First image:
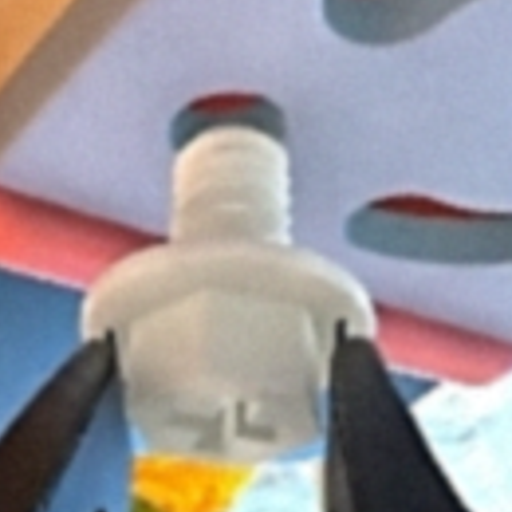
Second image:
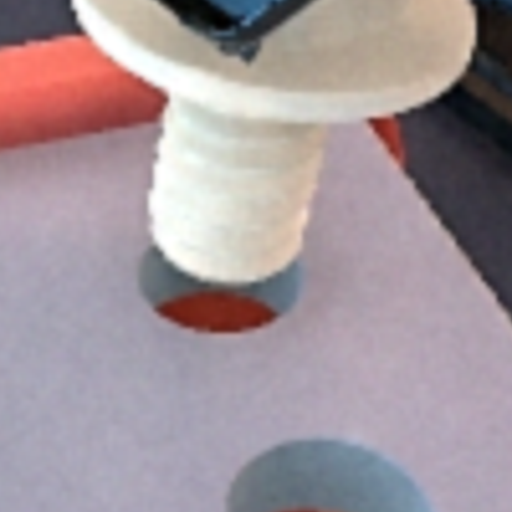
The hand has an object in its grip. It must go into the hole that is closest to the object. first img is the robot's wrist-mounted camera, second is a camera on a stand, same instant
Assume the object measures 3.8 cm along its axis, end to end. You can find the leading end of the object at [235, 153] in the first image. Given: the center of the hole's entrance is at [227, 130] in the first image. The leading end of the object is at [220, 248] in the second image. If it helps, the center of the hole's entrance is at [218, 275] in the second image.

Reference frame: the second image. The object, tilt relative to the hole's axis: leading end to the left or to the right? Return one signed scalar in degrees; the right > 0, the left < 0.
-8.0
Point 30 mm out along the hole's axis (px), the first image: [253, 340]
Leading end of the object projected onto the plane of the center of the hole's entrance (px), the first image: [232, 128]
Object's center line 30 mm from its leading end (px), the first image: [230, 360]
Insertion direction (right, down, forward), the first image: [-0.11, -0.84, 0.54]
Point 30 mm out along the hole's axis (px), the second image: [226, 3]
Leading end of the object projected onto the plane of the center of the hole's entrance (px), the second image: [219, 280]
